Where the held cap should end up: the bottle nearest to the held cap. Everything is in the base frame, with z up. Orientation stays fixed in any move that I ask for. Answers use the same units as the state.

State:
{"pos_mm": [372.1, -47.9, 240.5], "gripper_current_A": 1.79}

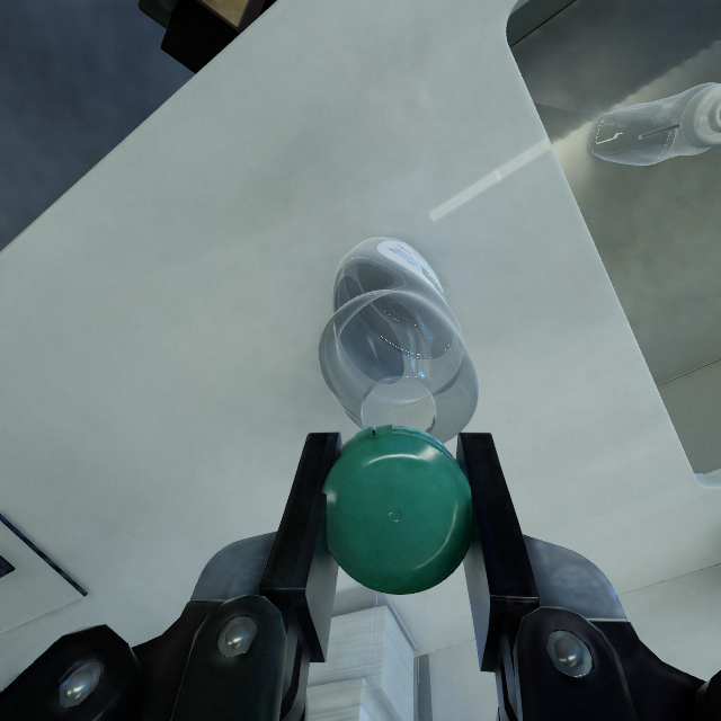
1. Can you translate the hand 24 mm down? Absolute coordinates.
[372.1, -47.9, 216.5]
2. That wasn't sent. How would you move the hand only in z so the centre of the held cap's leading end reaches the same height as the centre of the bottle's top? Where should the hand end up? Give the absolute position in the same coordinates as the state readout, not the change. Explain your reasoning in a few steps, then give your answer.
Now at [372.1, -47.9, 240.5]
Move by [0.0, 0.0, -38.8]
x: 372.1 + 0.0 = 372.1
y: -47.9 + 0.0 = -47.9
z: 240.5 - 38.8 = 201.7
Final answer: [372.1, -47.9, 201.7]
